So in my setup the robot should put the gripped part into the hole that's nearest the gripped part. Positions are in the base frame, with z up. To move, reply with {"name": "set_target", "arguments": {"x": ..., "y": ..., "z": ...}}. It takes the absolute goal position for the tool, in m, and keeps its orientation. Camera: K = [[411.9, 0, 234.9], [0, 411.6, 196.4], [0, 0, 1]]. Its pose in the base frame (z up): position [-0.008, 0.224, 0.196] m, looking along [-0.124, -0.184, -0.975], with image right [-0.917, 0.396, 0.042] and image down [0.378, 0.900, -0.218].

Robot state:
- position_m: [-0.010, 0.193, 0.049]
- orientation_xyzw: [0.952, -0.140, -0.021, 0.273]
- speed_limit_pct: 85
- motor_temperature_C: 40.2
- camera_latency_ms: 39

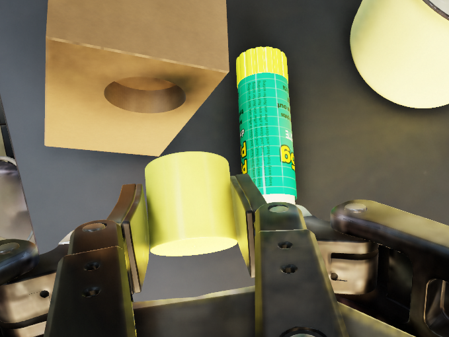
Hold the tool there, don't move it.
{"name": "set_target", "arguments": {"x": -0.010, "y": 0.193, "z": 0.049}}
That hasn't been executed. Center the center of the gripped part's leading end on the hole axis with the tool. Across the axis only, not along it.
{"name": "set_target", "arguments": {"x": 0.006, "y": 0.187, "z": 0.035}}
